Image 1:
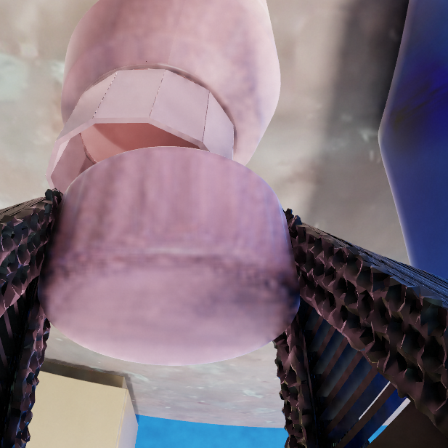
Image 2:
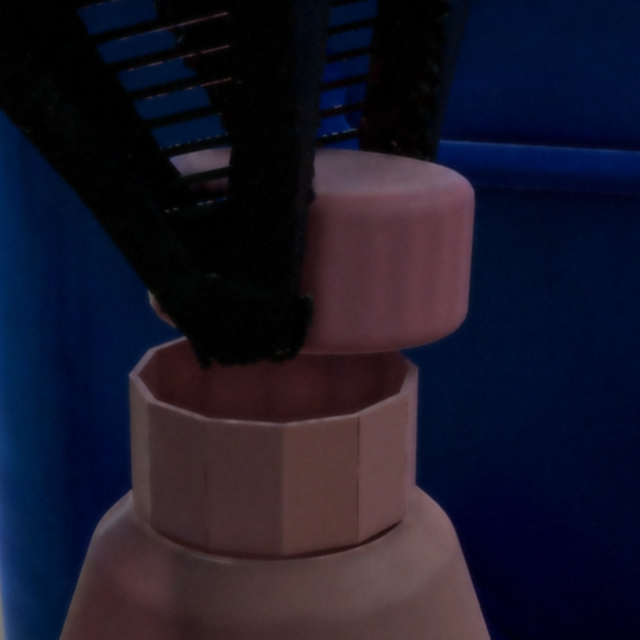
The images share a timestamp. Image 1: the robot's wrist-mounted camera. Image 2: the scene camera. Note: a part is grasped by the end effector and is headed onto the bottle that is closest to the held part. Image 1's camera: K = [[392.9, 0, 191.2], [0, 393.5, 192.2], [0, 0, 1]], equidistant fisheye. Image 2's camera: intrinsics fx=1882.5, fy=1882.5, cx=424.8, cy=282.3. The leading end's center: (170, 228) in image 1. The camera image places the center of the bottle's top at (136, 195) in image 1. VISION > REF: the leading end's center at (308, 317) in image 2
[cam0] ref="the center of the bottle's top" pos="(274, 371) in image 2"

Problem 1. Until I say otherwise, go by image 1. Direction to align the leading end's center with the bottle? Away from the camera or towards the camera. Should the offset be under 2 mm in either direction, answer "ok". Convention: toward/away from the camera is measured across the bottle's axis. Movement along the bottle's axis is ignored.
ok

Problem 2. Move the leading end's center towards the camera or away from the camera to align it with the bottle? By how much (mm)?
1.2 mm towards

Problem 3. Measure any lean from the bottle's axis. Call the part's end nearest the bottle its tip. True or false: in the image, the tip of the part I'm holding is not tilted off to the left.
False

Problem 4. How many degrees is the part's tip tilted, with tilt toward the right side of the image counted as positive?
-6°

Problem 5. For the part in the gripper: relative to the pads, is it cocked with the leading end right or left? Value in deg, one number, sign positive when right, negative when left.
0
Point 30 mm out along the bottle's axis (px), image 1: (107, 302)
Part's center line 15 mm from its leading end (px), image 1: (169, 282)
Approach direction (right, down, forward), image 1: [0.10, -0.70, 0.70]
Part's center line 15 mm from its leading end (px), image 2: (312, 231)
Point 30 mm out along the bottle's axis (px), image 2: (273, 197)
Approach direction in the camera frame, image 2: [-0.02, 0.95, 0.31]
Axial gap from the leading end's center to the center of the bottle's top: 6.5 mm
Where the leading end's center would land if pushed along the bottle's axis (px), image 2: (308, 353)
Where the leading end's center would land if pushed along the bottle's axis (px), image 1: (174, 208)

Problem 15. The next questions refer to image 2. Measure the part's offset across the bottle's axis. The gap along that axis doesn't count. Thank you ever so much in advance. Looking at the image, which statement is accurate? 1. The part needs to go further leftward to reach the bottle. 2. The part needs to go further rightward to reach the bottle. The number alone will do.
1

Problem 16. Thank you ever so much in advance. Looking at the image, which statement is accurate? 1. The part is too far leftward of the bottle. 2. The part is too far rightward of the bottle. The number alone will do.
2

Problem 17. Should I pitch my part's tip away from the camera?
Yes.

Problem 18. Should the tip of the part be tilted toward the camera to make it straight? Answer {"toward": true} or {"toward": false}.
{"toward": false}

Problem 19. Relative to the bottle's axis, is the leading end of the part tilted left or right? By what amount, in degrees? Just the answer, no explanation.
3° left

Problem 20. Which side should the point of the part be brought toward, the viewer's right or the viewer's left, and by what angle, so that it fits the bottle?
The viewer's right, 3°
